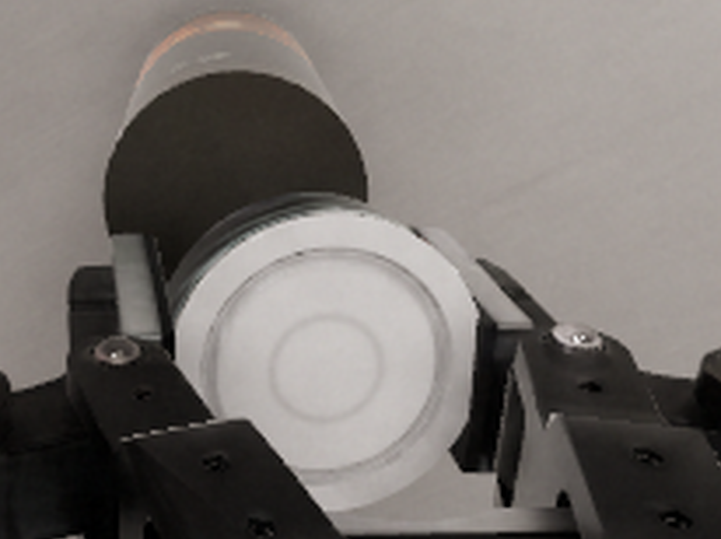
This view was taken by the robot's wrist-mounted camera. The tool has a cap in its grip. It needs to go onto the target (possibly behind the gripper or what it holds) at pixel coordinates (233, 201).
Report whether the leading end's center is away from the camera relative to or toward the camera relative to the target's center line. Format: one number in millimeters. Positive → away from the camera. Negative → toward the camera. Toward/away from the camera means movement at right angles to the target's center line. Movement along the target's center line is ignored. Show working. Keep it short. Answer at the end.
Leading end at [302, 335], target at [233, 201]
Gap along the axis ≈ 20.0 mm
Pushed straight on, it lands at [291, 284]
Its miss has a component of 89.6 px away from the camera
Scale that way ≈ 6.12 px/mm
Offset = 89.6 / 6.12 = 14.6 mm
Final answer: 14.6
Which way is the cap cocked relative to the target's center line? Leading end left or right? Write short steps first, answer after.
Leading end at [302, 335]
10 mm back along its center line: [320, 361]
If it were straight, that would be at [308, 365]
The difference has a component of 13.2 px right
At about 7.9 px/mm, that's 13.2 / 7.9 = 1.7 mm
Its rear end leans asin(1.7 / 10) = 10° that way, so its leading end points left
Final answer: Left
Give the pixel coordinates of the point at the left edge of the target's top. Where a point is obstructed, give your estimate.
[103, 220]
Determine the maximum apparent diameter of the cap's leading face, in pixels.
295
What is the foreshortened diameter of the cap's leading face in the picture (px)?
270
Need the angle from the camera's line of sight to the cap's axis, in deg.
24
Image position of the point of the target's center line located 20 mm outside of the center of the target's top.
[236, 242]
